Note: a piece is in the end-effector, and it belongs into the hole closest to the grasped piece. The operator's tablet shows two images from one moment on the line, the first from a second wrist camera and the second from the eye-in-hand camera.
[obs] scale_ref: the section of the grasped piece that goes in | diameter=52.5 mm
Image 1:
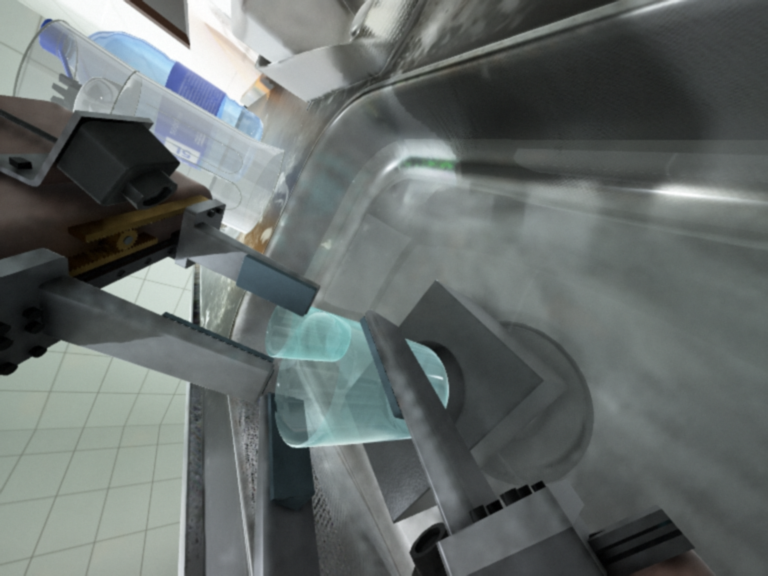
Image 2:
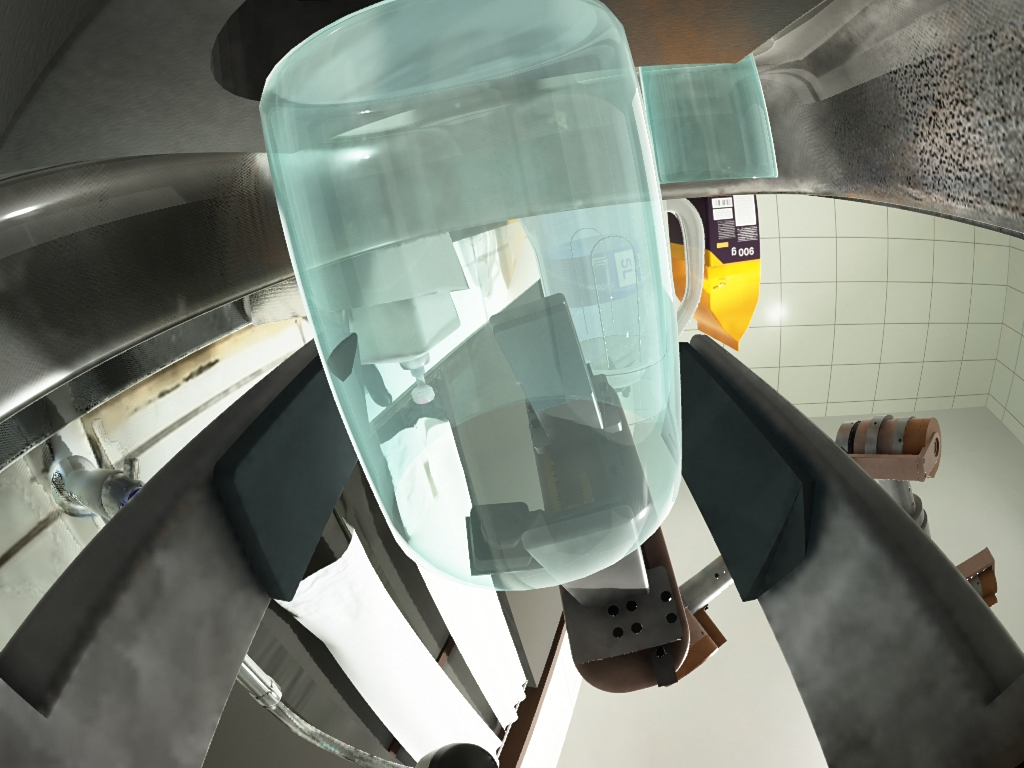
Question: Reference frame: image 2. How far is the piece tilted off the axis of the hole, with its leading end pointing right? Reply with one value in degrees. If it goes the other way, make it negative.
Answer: -0.9
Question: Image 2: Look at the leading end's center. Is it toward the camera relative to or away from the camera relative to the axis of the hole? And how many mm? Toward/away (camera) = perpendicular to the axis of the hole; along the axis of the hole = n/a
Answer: 0.4 mm away
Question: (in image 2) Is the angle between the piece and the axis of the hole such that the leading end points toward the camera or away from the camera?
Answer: toward
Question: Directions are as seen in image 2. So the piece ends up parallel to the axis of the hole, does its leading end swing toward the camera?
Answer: no
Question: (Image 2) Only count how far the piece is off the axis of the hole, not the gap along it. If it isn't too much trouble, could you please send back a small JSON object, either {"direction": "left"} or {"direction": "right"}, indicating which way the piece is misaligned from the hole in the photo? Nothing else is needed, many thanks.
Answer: {"direction": "right"}
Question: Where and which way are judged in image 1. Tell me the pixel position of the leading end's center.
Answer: (414, 388)
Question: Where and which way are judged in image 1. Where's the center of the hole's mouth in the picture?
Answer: (423, 385)
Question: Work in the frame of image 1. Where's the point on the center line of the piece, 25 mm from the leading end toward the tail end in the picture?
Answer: (383, 383)
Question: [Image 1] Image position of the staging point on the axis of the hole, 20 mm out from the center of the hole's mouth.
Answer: (401, 384)
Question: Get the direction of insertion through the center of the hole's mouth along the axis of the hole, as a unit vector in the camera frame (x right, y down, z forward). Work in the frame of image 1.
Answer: [0.70, 0.29, 0.65]
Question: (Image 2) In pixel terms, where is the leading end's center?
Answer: (438, 54)
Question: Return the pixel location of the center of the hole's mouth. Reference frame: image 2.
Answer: (403, 36)
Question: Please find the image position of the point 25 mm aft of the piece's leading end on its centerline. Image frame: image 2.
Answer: (473, 215)
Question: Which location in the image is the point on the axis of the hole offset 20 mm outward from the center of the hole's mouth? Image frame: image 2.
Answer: (428, 162)
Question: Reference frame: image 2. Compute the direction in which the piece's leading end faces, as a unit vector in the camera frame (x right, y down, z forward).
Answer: [-0.19, -0.88, -0.44]
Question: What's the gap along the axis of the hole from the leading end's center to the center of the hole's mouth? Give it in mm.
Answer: 3.9 mm
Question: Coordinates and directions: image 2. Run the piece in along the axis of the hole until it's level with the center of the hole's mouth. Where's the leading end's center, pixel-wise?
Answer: (433, 31)
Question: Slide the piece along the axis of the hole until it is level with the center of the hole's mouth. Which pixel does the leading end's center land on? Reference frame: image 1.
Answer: (418, 388)
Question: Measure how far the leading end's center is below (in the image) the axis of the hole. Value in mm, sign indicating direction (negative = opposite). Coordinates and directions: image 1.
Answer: 1.7
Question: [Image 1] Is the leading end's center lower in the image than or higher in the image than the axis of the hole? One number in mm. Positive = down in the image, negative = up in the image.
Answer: 1.7
